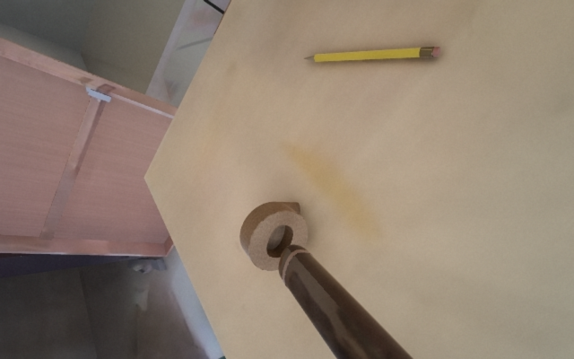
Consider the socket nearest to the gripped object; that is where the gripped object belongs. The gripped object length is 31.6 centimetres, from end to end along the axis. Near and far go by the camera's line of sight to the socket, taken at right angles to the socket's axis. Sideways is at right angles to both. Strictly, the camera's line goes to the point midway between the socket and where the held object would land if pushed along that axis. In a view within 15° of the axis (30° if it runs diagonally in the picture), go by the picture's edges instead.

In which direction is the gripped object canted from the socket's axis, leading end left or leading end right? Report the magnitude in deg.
2° right
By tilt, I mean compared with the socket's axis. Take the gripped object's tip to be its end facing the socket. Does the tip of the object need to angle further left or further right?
Further left
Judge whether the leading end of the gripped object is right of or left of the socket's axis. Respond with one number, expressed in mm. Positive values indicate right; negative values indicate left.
-4.5
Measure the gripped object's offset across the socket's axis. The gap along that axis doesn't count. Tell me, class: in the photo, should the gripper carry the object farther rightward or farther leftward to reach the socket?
It should carry it farther rightward.
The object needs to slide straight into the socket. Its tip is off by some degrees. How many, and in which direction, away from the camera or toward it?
9 degrees, away from the camera.
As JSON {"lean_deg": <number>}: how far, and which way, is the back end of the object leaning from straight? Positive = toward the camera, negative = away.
{"lean_deg": 9}
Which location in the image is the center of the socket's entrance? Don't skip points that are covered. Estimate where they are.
(280, 241)
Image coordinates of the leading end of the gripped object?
(290, 260)
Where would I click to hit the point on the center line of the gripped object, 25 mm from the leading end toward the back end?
(303, 275)
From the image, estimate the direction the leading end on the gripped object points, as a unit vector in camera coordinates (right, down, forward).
[-0.37, -0.19, 0.91]
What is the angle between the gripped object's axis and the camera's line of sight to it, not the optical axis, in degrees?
35
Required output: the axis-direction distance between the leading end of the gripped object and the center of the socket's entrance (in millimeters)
25.9
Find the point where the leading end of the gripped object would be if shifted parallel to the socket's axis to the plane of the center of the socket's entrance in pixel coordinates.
(276, 245)
